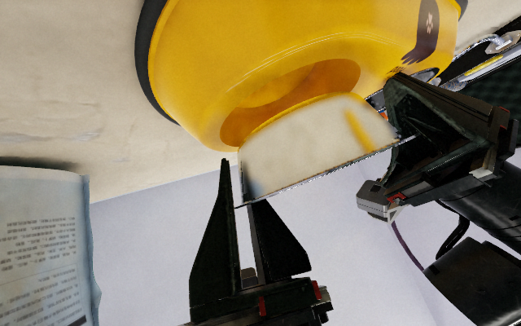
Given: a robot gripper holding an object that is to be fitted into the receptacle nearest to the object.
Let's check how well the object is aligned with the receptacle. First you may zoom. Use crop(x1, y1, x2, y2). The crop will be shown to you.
crop(170, 0, 450, 280)
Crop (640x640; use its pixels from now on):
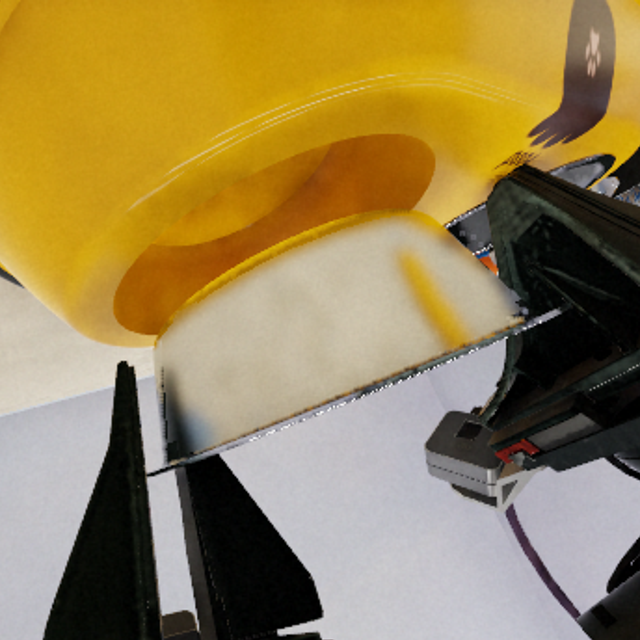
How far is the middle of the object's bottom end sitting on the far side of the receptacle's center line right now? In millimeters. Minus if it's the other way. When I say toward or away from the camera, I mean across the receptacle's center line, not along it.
-10.9
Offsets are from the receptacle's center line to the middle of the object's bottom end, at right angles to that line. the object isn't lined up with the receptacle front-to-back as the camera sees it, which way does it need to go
back, away from the camera
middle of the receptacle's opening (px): x=267, y=265
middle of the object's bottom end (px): x=280, y=293
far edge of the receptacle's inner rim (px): x=283, y=301
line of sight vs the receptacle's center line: 70°
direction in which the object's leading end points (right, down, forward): [-0.37, -0.91, 0.16]
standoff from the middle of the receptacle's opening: 15.7 mm
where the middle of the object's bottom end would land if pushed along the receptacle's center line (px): x=263, y=256
